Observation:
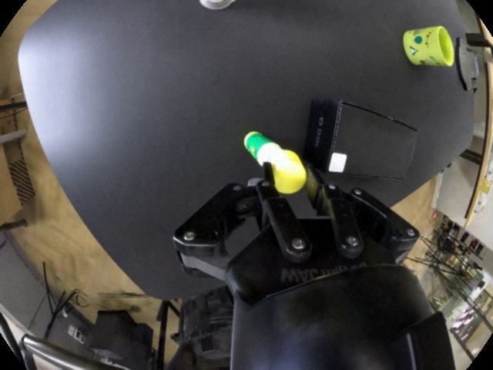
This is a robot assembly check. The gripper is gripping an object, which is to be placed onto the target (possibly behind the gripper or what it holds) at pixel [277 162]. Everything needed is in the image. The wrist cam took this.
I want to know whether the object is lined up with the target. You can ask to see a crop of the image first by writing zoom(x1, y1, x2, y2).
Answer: zoom(230, 130, 330, 230)
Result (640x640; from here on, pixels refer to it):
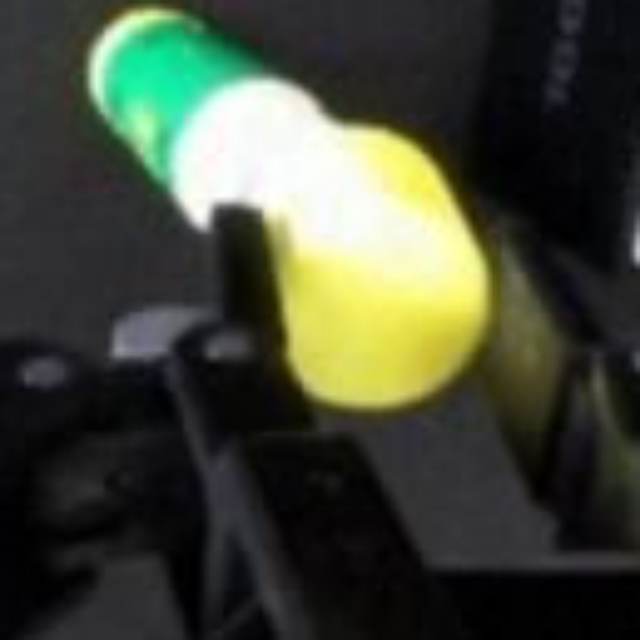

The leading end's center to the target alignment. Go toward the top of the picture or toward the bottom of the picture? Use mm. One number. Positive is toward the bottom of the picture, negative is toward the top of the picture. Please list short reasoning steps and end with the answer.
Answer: Leading end at [349, 223], target at [302, 205]
Gap along the axis ≈ 8.0 mm
Pushed straight on, it lands at [331, 207]
Its miss has a component of 3.7 px toward the bottom of the picture
Scale that way ≈ 6.19 px/mm
Offset = 3.7 / 6.19 = 0.6 mm
=> -0.6

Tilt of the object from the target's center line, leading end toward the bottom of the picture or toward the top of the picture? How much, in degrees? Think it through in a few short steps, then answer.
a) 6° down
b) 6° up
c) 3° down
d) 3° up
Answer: Leading end at [349, 223]
20 mm back along its center line: [370, 282]
If it were straight, that would be at [401, 268]
The difference has a component of 14.5 px toward the bottom of the picture
At about 6.95 px/mm, that's 14.5 / 6.95 = 2.1 mm
Its rear end leans asin(2.1 / 20) = 6° that way, so its leading end points toward the top of the picture
=> b

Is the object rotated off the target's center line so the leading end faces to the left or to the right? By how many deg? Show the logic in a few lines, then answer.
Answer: Leading end at [349, 223]
20 mm back along its center line: [370, 282]
If it were straight, that would be at [401, 268]
The difference has a component of 28.2 px to the left
At about 6.78 px/mm, that's 28.2 / 6.78 = 4.2 mm
Its rear end leans asin(4.2 / 20) = 12° that way, so its leading end points to the right
=> 12° right
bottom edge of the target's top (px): [298, 281]
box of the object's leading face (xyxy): [247, 126, 449, 314]
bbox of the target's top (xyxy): [224, 126, 377, 281]
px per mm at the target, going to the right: 6.1
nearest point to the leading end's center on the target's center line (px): [319, 221]
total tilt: 13°
